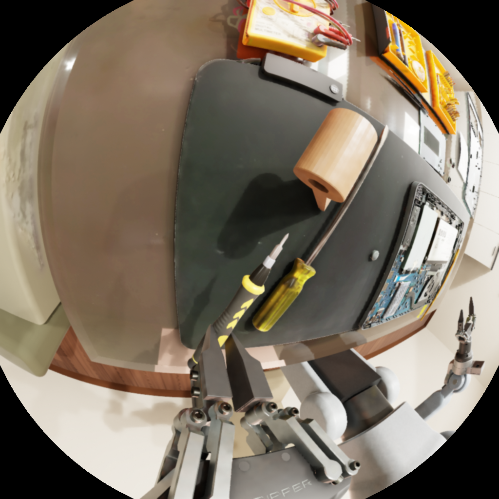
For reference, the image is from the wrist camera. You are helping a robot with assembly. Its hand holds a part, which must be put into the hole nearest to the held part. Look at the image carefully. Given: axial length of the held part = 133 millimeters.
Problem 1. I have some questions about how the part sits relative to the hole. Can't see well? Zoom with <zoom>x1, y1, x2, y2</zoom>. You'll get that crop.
<zoom>210, 140, 360, 290</zoom>
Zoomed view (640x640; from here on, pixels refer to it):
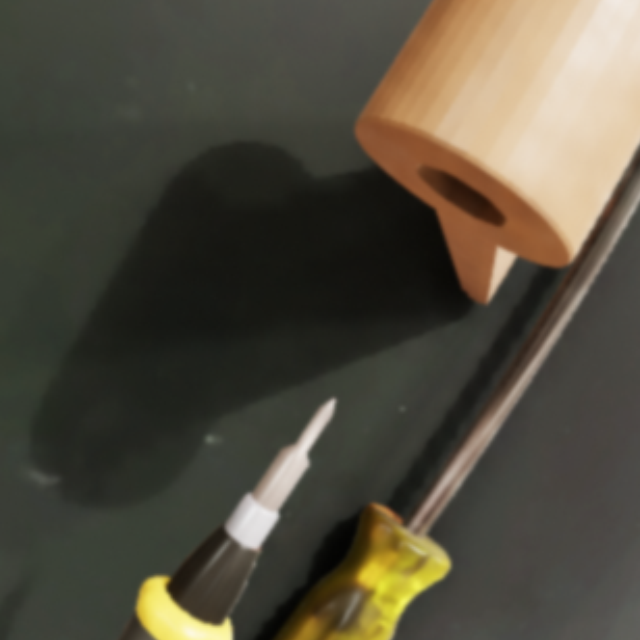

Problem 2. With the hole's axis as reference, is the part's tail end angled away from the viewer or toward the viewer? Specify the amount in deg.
2° away

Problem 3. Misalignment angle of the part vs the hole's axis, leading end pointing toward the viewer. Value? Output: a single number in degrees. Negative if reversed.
2

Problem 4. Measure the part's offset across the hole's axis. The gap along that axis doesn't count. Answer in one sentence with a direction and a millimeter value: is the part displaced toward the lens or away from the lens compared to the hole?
It is displaced 1.8 mm toward the lens.

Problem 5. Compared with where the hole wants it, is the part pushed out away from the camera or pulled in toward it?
Pulled in

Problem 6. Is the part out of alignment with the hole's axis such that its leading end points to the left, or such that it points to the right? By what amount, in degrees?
1° right

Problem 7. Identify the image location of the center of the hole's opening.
[461, 196]

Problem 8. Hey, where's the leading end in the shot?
[334, 398]

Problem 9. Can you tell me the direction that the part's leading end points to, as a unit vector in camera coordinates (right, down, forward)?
[0.52, -0.81, -0.26]

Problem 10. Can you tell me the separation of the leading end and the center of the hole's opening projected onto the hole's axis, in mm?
31.4

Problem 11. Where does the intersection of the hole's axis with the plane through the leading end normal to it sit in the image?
[334, 397]

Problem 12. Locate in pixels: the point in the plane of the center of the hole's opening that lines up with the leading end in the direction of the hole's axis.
[463, 193]

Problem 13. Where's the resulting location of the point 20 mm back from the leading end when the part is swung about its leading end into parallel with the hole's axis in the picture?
[249, 526]
